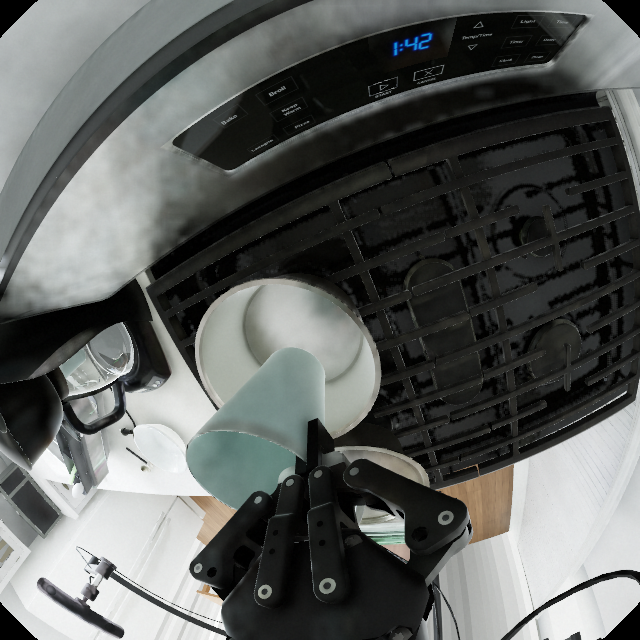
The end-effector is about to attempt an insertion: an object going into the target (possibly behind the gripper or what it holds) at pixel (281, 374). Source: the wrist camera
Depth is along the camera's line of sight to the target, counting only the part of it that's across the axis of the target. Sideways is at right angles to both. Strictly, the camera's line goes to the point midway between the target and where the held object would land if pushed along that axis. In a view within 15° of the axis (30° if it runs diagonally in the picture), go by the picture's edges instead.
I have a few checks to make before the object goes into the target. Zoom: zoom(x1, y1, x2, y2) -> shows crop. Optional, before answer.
zoom(150, 200, 470, 520)
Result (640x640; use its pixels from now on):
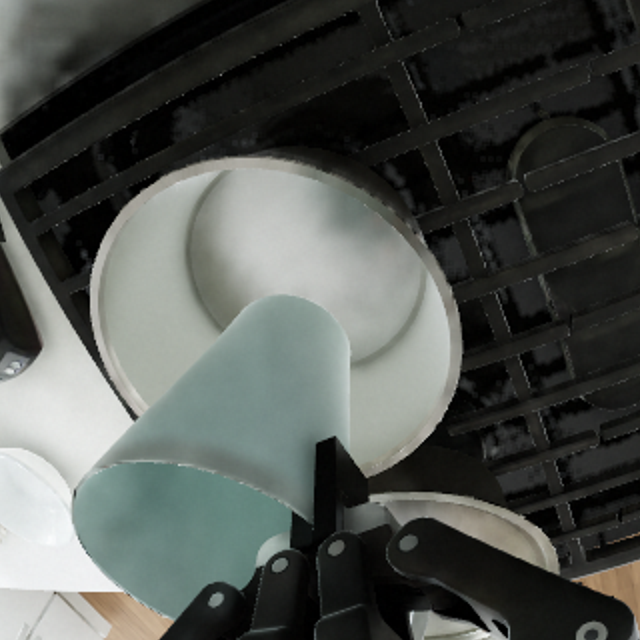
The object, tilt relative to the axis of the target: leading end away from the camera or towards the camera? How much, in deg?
towards, 1°
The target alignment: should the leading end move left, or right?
left
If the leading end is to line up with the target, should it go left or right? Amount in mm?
left, 11.2 mm
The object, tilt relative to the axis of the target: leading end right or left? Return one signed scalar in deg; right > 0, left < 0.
-1
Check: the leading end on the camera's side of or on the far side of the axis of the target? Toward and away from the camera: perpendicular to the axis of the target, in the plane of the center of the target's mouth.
camera's side
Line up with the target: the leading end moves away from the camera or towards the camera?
away
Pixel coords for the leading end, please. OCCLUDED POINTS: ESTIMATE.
(291, 345)
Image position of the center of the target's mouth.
(263, 349)
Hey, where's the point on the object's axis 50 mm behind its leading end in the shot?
(264, 409)
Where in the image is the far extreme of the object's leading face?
(271, 386)
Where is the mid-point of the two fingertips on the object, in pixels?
(332, 469)
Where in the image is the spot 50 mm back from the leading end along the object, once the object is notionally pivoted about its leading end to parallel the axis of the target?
(263, 408)
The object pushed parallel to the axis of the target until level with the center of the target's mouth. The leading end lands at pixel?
(292, 341)
